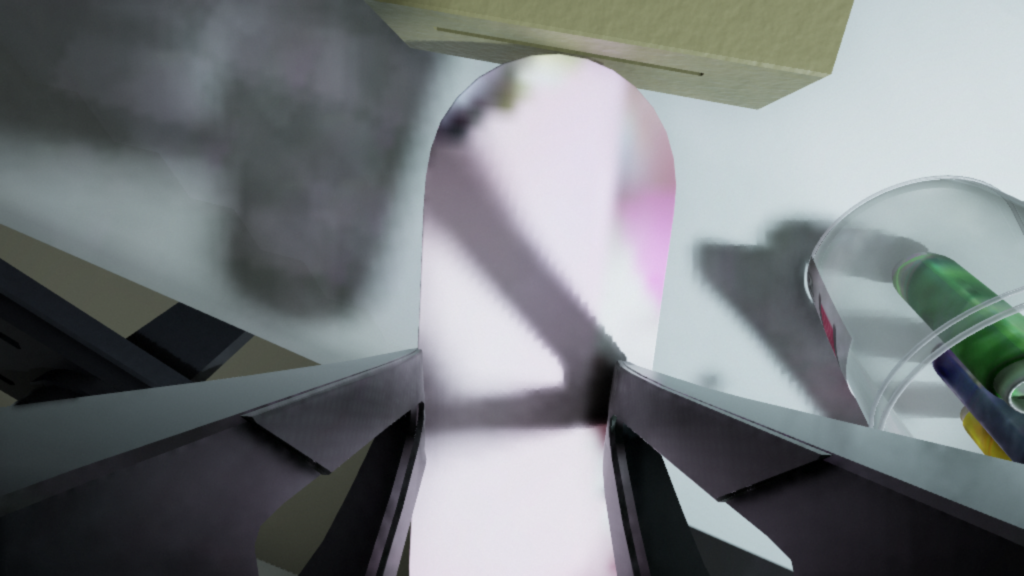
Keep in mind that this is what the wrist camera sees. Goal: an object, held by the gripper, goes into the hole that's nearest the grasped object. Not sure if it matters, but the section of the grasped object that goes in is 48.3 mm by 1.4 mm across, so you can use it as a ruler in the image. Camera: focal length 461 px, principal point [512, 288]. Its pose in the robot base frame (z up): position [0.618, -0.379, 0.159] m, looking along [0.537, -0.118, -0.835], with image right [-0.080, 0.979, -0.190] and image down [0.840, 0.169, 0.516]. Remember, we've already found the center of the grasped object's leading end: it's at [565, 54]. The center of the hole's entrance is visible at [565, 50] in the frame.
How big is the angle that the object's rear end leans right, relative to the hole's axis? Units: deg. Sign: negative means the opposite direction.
7
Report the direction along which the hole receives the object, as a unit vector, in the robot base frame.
[-0.93, 0.05, -0.37]
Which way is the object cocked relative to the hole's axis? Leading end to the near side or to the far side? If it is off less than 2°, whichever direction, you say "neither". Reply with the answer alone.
neither
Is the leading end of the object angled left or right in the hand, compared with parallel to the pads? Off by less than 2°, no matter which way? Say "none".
none
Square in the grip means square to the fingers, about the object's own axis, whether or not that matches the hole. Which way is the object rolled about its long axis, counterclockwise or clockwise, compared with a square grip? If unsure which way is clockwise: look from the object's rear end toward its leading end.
clockwise
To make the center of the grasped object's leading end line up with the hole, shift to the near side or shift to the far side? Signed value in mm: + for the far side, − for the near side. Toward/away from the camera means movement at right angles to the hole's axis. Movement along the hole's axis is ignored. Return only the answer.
0
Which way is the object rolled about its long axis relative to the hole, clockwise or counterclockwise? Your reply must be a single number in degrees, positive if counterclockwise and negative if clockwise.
-12
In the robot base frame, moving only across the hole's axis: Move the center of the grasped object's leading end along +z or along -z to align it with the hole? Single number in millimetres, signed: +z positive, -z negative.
0
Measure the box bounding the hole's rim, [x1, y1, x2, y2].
[434, 29, 703, 74]
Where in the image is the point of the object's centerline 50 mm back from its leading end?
[542, 324]
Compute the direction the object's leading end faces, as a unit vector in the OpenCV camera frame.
[0.07, -0.98, -0.18]
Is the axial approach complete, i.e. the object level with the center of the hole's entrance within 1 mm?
yes
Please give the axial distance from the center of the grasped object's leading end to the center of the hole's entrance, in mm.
1 mm
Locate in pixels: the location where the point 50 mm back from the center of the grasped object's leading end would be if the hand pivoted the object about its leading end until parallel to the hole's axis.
[512, 319]
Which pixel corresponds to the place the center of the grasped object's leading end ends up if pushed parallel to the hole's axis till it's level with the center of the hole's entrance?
[566, 51]
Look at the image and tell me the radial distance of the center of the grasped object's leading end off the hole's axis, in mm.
0 mm
